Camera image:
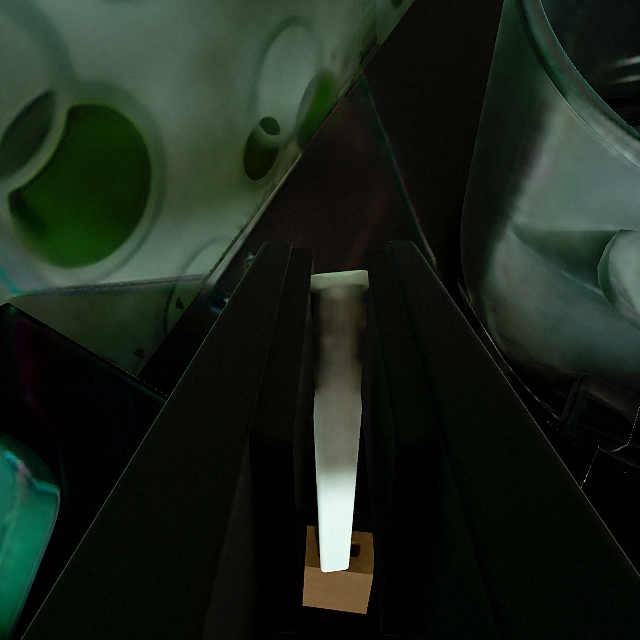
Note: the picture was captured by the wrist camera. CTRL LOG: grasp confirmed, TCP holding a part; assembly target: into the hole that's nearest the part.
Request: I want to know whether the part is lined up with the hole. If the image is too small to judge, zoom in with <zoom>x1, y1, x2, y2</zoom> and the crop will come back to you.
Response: <zoom>270, 490, 400, 620</zoom>
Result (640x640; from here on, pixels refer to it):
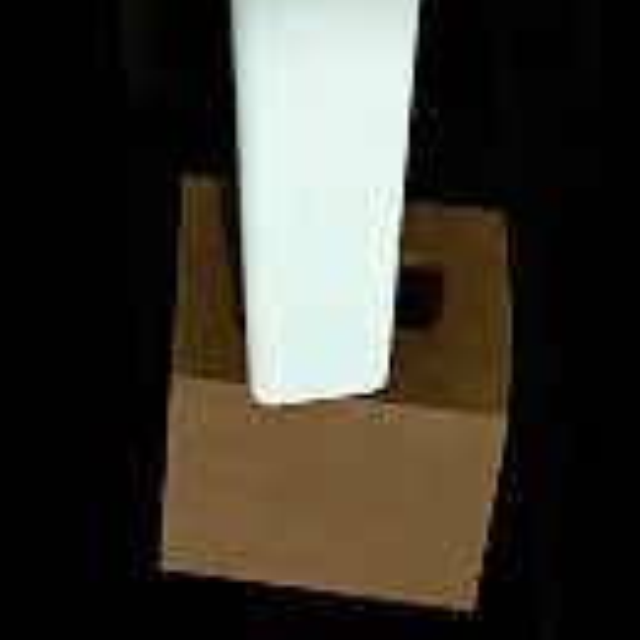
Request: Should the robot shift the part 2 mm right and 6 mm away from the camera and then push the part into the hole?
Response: Not yet. Tilt the part's back end 5.3° away from the camera, pivoting on its leading end. Roll it 14.0° clockwise, as seen from its back end. Then make that move, and guide it straight in.
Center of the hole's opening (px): (365, 285)
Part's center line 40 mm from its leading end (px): (323, 84)
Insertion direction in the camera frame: [0.00, 0.75, 0.66]
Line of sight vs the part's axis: 16.8°
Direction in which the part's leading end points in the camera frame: [0.02, 0.68, 0.73]
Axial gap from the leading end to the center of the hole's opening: 2 mm
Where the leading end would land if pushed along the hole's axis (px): (317, 388)
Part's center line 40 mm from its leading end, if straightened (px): (338, 8)
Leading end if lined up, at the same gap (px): (366, 267)
